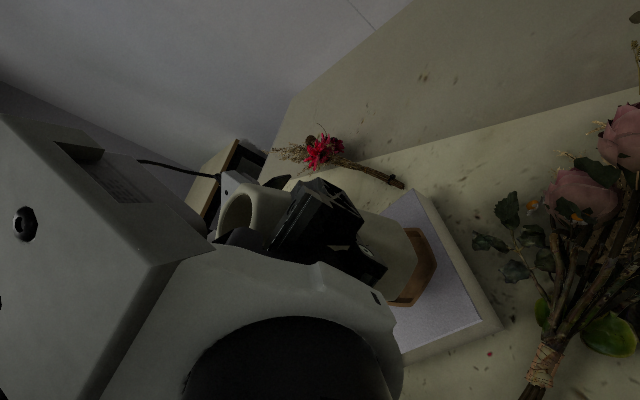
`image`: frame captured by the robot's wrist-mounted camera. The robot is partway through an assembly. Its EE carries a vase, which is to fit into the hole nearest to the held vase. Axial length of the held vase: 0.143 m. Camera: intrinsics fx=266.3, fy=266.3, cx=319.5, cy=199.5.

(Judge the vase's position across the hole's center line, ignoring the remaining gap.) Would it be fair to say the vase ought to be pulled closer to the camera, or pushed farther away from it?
pushed
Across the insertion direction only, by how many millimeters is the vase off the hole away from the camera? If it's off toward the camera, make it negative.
-9 mm
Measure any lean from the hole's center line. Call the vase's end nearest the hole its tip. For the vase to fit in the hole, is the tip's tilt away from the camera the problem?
Yes
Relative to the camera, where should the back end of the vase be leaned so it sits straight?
Away from the camera
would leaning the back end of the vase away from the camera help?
yes
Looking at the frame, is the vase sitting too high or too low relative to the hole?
Too low
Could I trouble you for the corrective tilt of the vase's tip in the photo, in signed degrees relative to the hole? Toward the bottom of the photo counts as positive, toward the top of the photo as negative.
+5°
